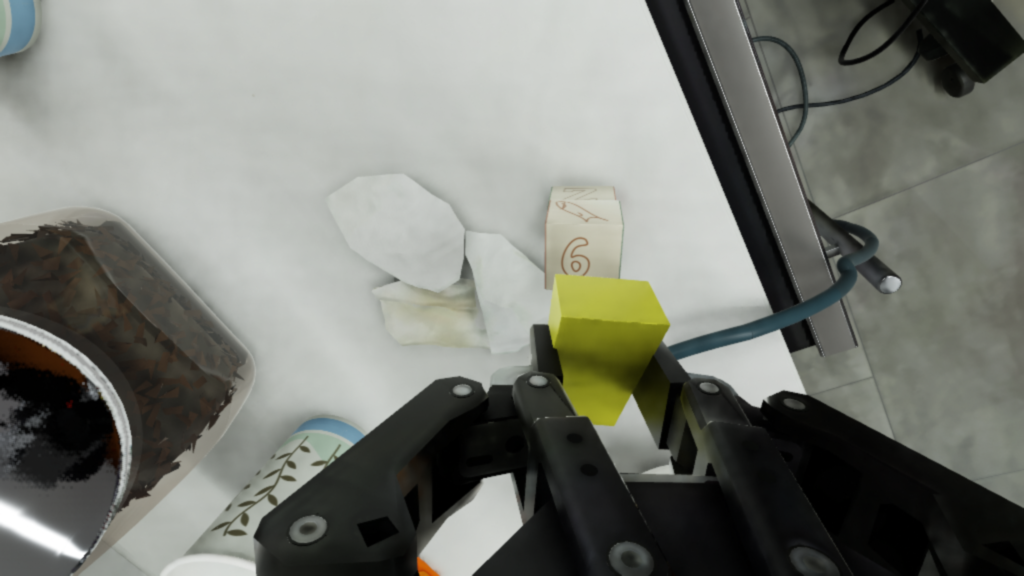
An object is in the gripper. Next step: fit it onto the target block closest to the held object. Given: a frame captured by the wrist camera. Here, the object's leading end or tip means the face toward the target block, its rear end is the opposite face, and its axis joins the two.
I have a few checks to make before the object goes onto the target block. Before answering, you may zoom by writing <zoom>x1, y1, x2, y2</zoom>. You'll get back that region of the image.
<zoom>390, 110, 760, 480</zoom>
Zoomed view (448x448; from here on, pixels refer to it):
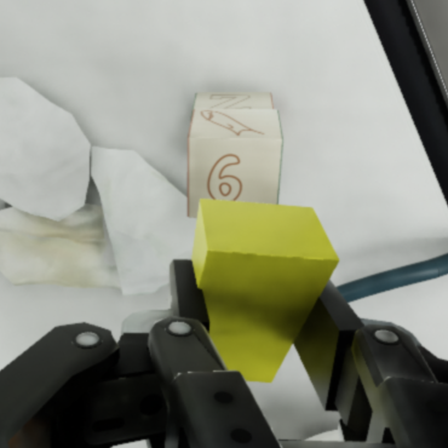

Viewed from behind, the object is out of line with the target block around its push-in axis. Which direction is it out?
Clockwise

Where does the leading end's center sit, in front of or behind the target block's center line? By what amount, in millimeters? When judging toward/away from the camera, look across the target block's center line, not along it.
17 mm behind

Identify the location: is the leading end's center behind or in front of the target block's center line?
Behind

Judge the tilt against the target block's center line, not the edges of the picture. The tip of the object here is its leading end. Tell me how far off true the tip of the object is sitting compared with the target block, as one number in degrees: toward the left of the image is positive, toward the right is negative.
7°

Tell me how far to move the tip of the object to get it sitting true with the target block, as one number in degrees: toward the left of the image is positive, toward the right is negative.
-7°

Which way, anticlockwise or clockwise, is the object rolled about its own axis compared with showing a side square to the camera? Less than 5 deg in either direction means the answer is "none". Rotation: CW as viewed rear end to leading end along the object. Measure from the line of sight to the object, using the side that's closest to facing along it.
Clockwise

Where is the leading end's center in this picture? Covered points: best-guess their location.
(238, 297)

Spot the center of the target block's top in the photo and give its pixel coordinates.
(233, 180)

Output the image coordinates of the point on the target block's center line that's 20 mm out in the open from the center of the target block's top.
(232, 209)

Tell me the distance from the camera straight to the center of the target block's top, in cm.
20.3 cm

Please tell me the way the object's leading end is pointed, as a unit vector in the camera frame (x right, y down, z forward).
[0.01, -0.47, 0.89]

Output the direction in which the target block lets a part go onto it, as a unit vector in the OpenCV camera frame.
[0.13, -0.48, 0.87]

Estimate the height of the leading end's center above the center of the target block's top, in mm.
41

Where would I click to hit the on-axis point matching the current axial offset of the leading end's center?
(231, 245)
